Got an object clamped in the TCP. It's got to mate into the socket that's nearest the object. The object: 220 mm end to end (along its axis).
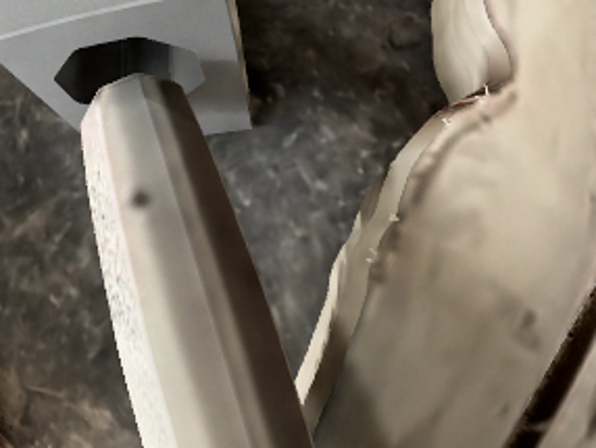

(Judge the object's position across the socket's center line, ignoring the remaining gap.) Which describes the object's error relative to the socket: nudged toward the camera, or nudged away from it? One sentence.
It's nudged away from the camera.
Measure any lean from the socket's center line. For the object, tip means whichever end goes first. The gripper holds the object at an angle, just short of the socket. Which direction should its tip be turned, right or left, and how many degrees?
Right, 10.2 degrees
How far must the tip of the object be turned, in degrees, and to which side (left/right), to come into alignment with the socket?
10.2 degrees, right
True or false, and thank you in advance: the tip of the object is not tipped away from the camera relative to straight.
False
